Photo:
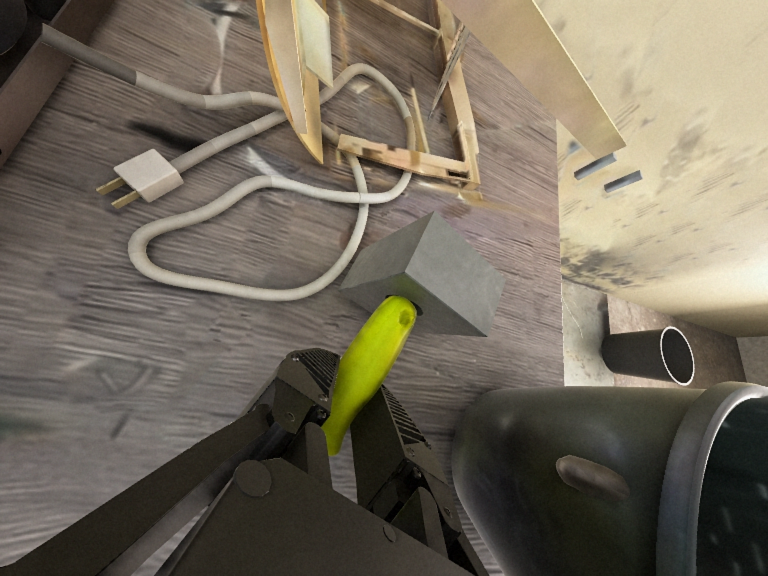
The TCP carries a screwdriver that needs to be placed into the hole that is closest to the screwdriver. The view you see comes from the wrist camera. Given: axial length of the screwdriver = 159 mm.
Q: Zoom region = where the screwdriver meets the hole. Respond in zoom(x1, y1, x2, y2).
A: zoom(270, 250, 480, 460)
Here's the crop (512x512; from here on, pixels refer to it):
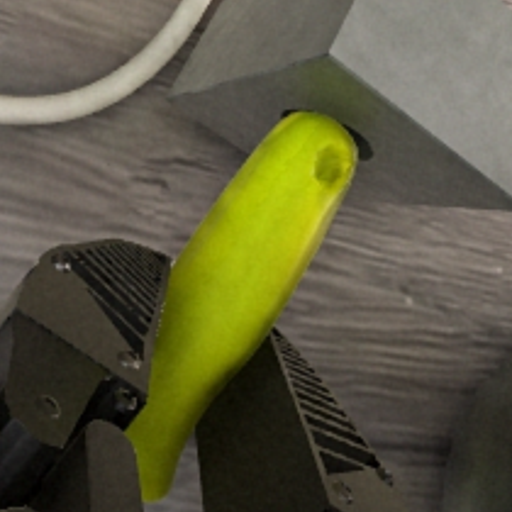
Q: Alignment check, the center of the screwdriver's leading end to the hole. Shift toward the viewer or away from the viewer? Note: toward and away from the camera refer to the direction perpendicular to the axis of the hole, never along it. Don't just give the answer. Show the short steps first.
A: Leading end at (331, 123), hole at (326, 135)
Gap along the axis ≈ 0.7 mm
Pushed straight in, it lands at (332, 121)
Its miss has a component of 14.9 px toward the viewer
Scale that way ≈ 1.32 px/mm
Offset = 14.9 / 1.32 = 11.3 mm
So: Away
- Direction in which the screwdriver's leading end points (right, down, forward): [0.54, -0.79, 0.31]
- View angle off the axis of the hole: 71°
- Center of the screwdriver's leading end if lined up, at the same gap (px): (325, 137)
